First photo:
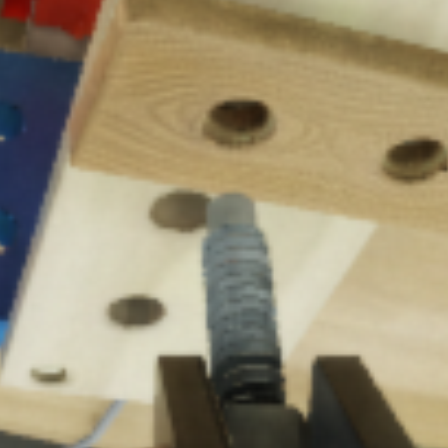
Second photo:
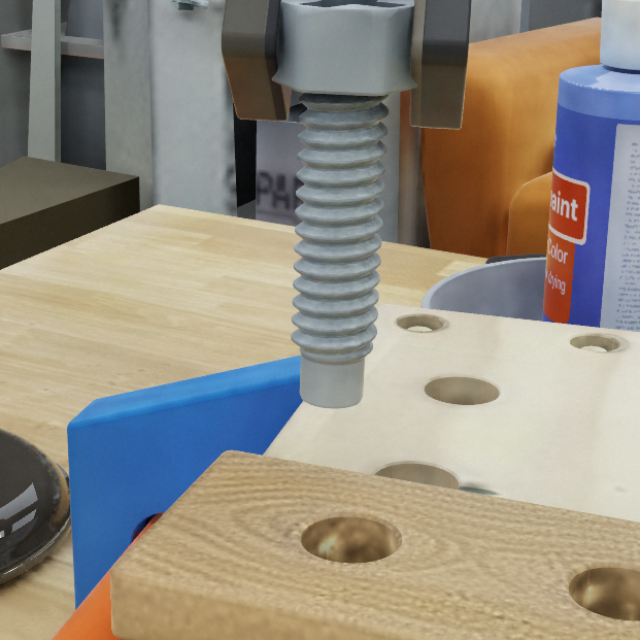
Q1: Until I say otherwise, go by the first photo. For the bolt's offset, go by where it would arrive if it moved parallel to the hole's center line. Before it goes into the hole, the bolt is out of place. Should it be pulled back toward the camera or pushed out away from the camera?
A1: Pushed out

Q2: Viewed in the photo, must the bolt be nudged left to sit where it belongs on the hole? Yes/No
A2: No
